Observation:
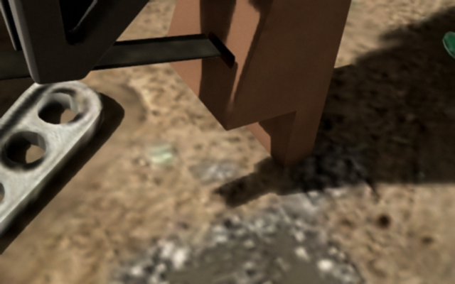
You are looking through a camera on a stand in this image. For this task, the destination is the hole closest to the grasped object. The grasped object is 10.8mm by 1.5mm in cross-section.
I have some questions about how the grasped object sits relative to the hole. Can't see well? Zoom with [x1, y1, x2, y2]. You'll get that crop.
[60, 0, 290, 230]
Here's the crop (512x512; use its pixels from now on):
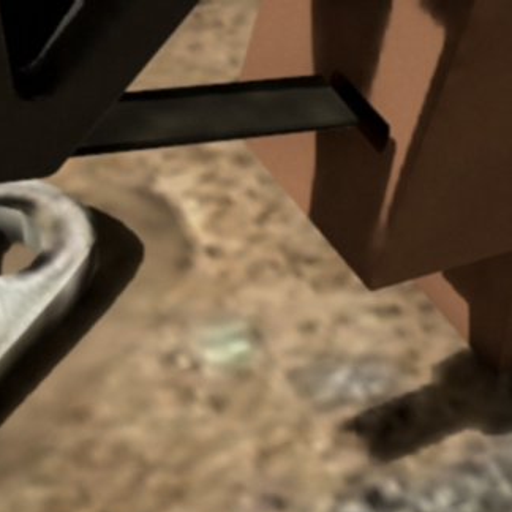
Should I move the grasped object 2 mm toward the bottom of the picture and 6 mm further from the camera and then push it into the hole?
Not yet. Swing the grasped object's rear end 5.4 degrees toward the bottom of the picture, pivoting on its leading end. Roll it 2.3 degrees clockwise, as seen from its rear end. Then make that move, and slide it straight in.
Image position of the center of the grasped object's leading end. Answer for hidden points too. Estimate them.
(339, 100)
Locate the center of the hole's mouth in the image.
(358, 110)
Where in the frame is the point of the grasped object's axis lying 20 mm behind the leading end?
(212, 112)
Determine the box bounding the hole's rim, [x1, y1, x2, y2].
[325, 64, 392, 156]
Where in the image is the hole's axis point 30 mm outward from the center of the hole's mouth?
(178, 150)
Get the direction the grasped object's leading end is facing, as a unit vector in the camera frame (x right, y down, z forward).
[0.82, -0.14, 0.56]
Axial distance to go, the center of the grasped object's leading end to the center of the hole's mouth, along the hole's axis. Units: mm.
7 mm
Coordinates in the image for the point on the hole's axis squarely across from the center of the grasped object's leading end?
(319, 118)
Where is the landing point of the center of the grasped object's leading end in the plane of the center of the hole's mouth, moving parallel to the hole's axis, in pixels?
(378, 91)
